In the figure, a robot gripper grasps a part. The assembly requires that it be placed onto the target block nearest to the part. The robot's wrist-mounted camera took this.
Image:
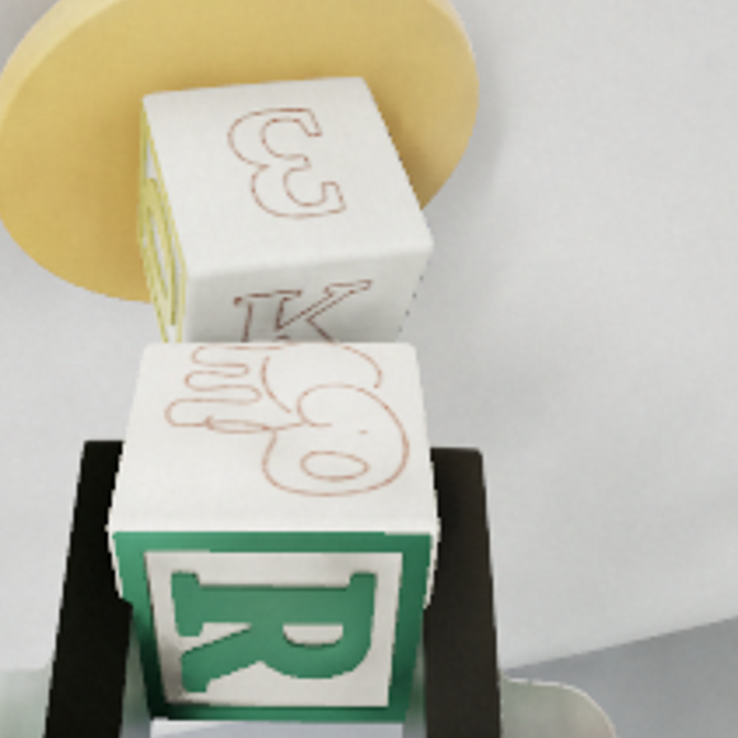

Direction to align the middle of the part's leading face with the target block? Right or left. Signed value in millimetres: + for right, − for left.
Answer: 5.9

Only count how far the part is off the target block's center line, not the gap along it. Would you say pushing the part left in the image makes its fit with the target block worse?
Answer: Yes

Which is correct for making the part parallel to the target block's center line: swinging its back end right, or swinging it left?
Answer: right

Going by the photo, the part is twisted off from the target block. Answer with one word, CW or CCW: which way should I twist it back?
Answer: CW

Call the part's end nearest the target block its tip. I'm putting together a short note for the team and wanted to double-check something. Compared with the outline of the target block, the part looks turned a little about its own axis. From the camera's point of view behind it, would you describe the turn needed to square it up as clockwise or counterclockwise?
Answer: Clockwise

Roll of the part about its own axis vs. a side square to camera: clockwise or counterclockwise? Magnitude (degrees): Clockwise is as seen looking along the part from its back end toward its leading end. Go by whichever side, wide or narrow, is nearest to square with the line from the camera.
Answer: 2° counterclockwise

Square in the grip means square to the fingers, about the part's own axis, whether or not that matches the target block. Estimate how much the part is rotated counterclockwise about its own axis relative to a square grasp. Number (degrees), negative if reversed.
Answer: 1

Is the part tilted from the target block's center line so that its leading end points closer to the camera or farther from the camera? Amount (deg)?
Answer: 27° farther

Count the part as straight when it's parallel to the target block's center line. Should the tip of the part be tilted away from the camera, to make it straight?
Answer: No

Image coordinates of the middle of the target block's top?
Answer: [298, 330]

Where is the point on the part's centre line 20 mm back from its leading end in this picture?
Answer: [277, 563]

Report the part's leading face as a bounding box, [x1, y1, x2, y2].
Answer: [143, 337, 415, 534]

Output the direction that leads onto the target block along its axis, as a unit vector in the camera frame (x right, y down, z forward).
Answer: [-0.22, -0.90, 0.38]

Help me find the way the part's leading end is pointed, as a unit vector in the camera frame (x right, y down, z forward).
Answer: [0.07, -0.69, 0.72]

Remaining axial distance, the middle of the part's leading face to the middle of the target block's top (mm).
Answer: 14.8 mm

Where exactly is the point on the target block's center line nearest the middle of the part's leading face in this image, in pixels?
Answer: [329, 432]

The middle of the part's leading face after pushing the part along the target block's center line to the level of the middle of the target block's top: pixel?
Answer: [252, 340]
